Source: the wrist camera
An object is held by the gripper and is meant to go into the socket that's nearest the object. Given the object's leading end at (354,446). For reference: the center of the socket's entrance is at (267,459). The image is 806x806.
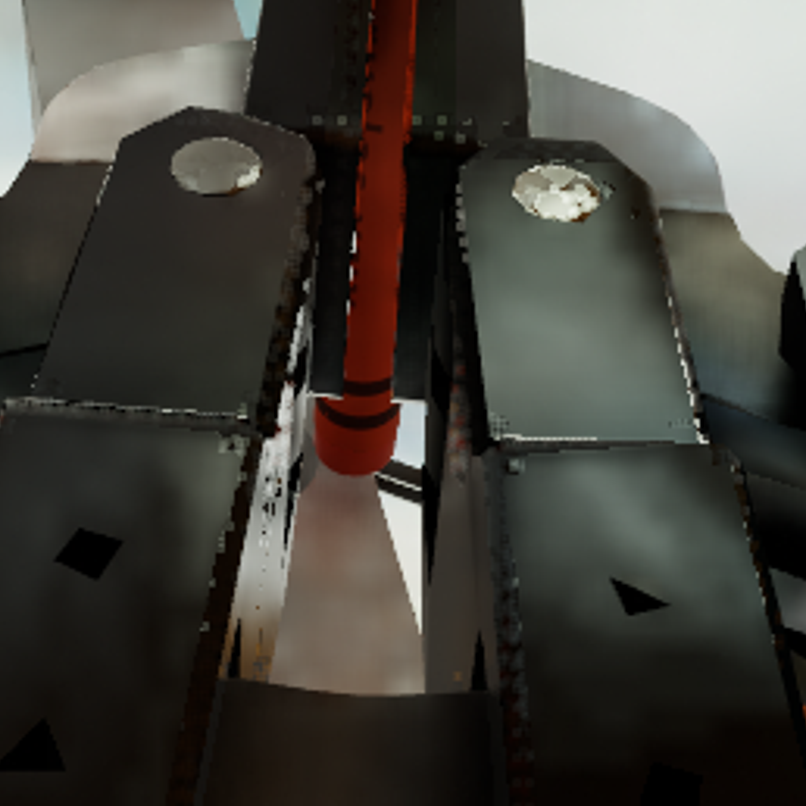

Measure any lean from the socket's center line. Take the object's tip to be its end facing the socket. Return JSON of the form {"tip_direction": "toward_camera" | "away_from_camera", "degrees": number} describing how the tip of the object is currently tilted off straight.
{"tip_direction": "toward_camera", "degrees": 6}
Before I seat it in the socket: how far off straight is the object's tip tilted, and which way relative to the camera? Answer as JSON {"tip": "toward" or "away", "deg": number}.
{"tip": "toward", "deg": 6}
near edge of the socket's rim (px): (264,503)
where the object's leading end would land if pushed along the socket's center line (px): (352,464)
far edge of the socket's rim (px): (271,416)
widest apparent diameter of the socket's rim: 102 px
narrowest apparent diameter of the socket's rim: 86 px
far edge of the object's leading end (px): (355,414)
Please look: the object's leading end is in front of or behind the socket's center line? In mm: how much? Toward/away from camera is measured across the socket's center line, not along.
0 mm
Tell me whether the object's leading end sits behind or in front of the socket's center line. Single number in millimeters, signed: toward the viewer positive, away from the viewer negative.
0
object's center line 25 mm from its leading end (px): (371,251)
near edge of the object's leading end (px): (353,479)
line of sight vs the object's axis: 41 degrees
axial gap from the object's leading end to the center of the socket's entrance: 3 mm
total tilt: 6 degrees
